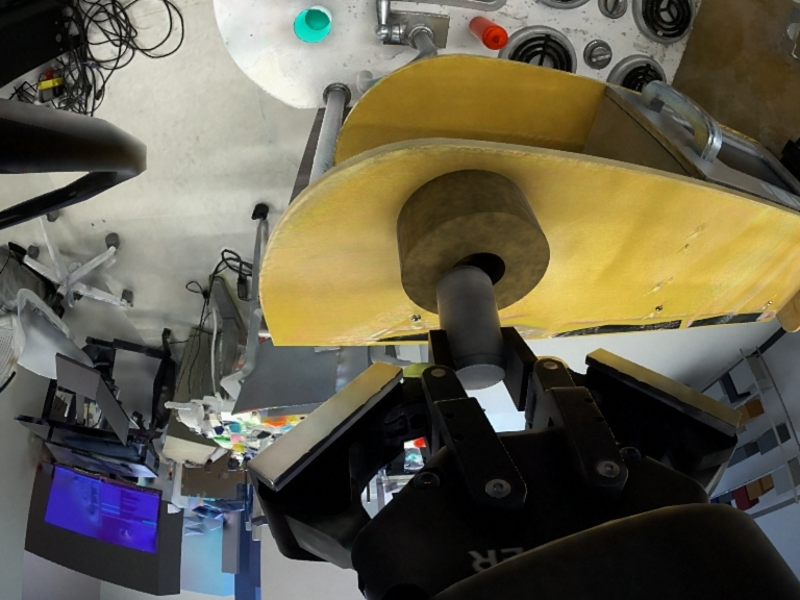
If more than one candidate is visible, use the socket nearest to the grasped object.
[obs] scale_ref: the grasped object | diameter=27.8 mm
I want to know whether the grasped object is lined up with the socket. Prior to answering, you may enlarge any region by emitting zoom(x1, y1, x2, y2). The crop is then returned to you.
zoom(330, 190, 550, 410)
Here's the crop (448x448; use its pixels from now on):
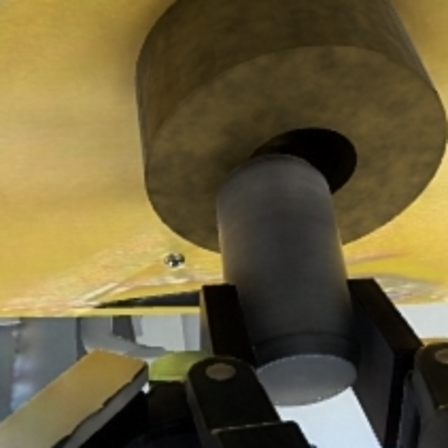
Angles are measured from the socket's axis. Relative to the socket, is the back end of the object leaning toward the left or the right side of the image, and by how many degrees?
Toward the left side, 3 degrees
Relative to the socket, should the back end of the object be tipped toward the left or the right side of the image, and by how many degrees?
Toward the right side, 3 degrees
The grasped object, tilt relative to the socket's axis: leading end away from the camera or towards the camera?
away
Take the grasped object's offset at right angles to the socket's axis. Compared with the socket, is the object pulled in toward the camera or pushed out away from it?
Pushed out
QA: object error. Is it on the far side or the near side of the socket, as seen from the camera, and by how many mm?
Far side, 1 mm
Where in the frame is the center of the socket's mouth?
[300, 169]
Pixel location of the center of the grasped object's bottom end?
[270, 187]
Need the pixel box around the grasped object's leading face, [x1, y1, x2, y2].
[220, 151, 320, 219]
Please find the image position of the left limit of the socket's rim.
[244, 183]
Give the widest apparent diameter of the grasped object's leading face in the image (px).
101
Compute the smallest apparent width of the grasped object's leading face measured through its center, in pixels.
66
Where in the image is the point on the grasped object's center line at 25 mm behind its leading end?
[284, 269]
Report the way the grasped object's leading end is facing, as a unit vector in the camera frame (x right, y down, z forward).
[-0.02, -0.77, 0.64]
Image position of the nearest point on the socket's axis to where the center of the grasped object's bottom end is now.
[302, 175]
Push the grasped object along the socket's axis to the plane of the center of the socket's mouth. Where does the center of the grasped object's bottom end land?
[269, 180]
